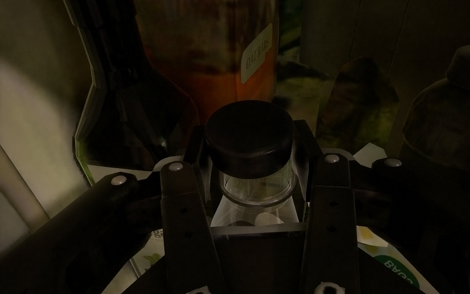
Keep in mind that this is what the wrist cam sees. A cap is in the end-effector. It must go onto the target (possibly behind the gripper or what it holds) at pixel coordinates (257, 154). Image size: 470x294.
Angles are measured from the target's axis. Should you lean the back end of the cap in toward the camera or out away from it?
away

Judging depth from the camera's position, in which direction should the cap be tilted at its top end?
Away from the camera's position

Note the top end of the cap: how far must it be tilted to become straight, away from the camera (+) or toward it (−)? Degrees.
3°

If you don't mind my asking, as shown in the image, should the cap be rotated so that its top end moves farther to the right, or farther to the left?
Its top end should move 2° farther to the right.

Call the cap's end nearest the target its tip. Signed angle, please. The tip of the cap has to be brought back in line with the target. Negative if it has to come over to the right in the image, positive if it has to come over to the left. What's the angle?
2°

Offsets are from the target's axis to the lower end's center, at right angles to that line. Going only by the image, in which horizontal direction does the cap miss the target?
Leftward

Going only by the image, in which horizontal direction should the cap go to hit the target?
Rightward

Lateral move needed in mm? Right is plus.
3.3 mm
